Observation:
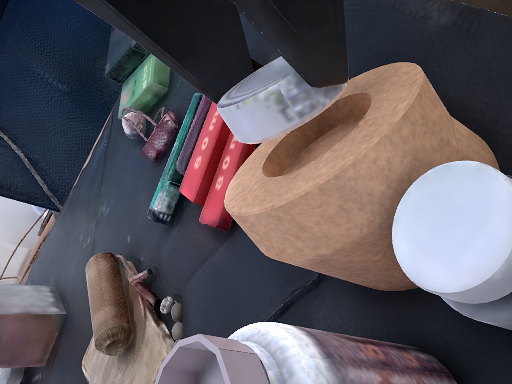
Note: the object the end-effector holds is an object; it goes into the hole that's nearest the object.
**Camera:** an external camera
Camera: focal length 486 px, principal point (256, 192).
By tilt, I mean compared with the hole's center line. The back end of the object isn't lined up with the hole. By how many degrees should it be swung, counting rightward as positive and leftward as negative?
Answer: -7°

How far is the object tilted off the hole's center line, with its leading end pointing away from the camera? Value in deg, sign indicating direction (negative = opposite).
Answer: 1
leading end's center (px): (293, 111)
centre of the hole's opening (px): (314, 134)
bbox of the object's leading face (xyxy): [239, 78, 350, 147]
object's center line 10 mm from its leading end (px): (276, 82)
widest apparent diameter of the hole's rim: 133 px
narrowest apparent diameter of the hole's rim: 39 px
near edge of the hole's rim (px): (327, 151)

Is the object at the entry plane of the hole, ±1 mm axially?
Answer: no
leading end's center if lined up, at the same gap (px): (297, 110)
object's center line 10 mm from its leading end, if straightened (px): (273, 84)
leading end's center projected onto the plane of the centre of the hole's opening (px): (310, 134)
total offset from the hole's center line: 2 mm
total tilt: 7°
